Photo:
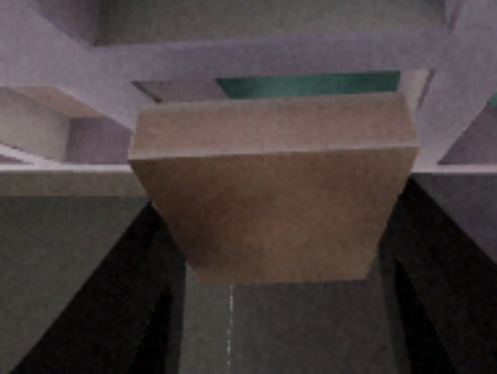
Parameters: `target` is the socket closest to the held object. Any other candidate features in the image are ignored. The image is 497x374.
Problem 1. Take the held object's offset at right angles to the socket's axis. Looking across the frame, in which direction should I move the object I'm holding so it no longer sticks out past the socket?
To the right.
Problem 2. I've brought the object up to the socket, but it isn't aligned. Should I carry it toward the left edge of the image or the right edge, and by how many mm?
The right edge, 4.0 mm
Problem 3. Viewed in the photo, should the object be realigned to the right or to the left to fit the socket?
Right
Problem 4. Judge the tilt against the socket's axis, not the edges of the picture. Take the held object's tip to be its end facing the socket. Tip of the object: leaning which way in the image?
Left
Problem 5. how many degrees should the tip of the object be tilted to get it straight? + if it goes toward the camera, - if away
+21°
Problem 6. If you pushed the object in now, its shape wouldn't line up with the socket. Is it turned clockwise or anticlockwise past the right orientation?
It's turned clockwise past it.
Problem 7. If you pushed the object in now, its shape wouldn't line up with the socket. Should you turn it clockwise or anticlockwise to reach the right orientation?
Turn it anticlockwise.
